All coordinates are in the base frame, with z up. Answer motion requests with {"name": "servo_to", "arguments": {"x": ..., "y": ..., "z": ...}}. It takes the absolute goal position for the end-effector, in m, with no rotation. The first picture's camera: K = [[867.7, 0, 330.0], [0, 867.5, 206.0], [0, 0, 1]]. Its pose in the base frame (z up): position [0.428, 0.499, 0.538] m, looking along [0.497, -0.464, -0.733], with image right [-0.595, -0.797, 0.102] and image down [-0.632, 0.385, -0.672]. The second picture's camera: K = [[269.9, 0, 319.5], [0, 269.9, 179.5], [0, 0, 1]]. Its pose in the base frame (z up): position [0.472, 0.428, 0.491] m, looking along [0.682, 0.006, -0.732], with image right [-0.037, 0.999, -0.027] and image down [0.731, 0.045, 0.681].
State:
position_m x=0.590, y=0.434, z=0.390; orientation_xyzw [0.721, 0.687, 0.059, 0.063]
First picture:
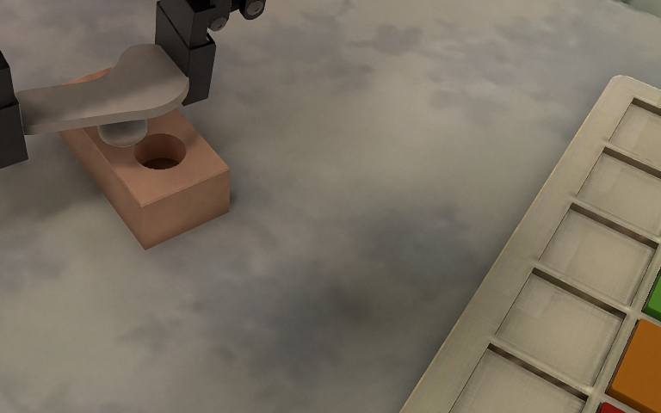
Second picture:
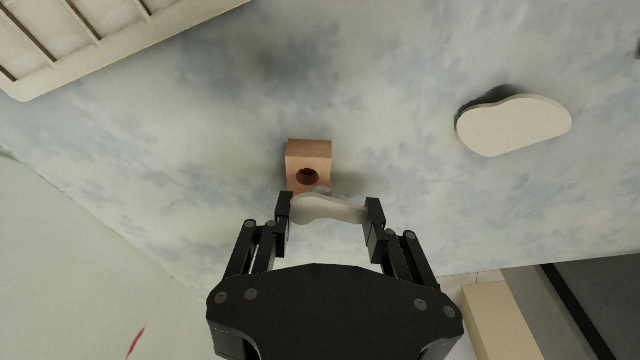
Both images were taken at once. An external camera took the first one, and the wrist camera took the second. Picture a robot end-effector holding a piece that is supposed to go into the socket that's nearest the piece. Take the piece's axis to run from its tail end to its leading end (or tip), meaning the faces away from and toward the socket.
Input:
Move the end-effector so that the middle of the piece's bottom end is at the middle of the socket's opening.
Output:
{"name": "servo_to", "arguments": {"x": 0.589, "y": 0.425, "z": 0.381}}
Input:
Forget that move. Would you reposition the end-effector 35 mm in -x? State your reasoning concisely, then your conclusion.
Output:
Now at x=0.590, y=0.434, z=0.390
Move by x=-0.035, y=0.000, z=0.000
x: 0.590 - 0.035 = 0.555
y: 0.434 + 0.000 = 0.434
z: 0.390 + 0.000 = 0.390
Answer: {"name": "servo_to", "arguments": {"x": 0.555, "y": 0.434, "z": 0.390}}
